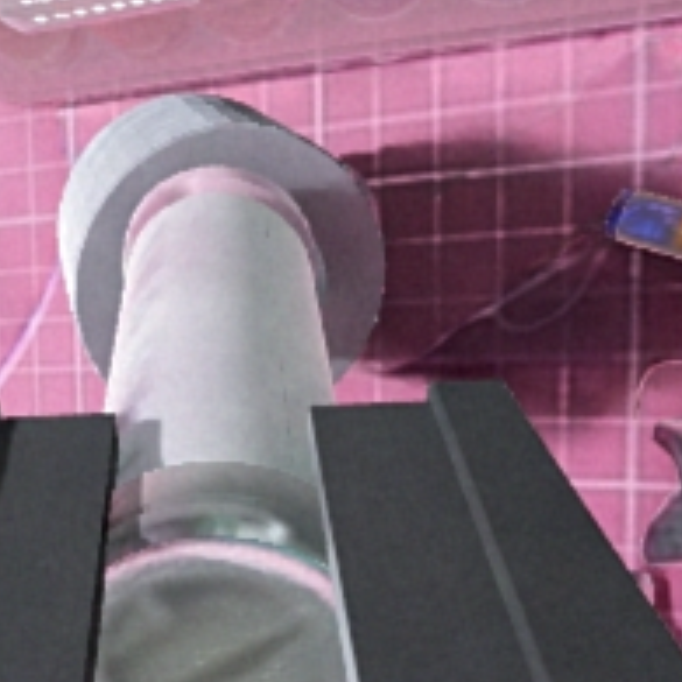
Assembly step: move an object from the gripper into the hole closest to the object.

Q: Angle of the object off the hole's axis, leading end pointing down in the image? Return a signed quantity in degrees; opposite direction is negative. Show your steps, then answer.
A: Leading end at (219, 255)
50 mm back along its center line: (213, 578)
If it were straight, that would be at (387, 478)
The difference has a component of 97.9 px down in the image
At about 14.06 px/mm, that's 97.9 / 14.06 = 7.0 mm
Its rear end leans asin(7.0 / 50) = 8° that way, so its leading end points up in the image
Answer: -8
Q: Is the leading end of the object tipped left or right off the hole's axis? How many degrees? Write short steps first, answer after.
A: Leading end at (219, 255)
50 mm back along its center line: (213, 578)
If it were straight, that would be at (387, 478)
The difference has a component of 162.0 px left
At about 15.94 px/mm, that's 162.0 / 15.94 = 10.2 mm
Its rear end leans asin(10.2 / 50) = 12° that way, so its leading end points right
Answer: right, 12°
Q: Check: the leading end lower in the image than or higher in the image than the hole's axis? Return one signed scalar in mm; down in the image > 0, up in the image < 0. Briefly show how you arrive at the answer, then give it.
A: Leading end at (219, 255), hole at (233, 291)
Gap along the axis ≈ 4.5 mm
Pushed straight in, it lands at (211, 244)
Its miss has a component of 48.8 px up in the image
Scale that way ≈ 8.85 px/mm
Offset = 48.8 / 8.85 = 5.5 mm
Answer: -5.5
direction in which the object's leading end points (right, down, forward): [0.03, -0.57, 0.82]
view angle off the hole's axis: 21°
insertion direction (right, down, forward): [-0.17, -0.45, 0.88]
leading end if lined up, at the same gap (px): (242, 304)
